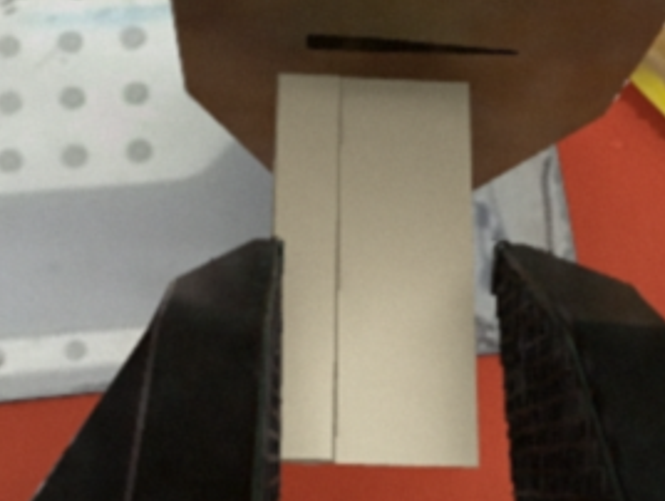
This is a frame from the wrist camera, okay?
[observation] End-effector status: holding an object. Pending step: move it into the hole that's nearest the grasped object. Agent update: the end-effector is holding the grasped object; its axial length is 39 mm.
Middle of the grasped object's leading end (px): [373, 79]
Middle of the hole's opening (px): [412, 47]
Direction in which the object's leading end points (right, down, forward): [0.02, -0.94, 0.33]
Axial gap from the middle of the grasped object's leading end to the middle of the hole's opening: 2 mm
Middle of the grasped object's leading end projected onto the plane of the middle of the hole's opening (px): [374, 62]
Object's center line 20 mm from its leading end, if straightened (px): [369, 267]
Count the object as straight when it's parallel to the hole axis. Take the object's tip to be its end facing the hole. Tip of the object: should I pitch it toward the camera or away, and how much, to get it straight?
Toward, 2°
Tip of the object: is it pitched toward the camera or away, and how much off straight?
Away, 2°
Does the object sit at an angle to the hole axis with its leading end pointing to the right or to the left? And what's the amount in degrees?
1° left
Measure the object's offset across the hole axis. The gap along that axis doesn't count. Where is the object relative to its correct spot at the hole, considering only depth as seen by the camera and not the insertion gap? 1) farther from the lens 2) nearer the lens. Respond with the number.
1
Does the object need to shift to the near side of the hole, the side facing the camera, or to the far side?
near
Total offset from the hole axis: 5 mm
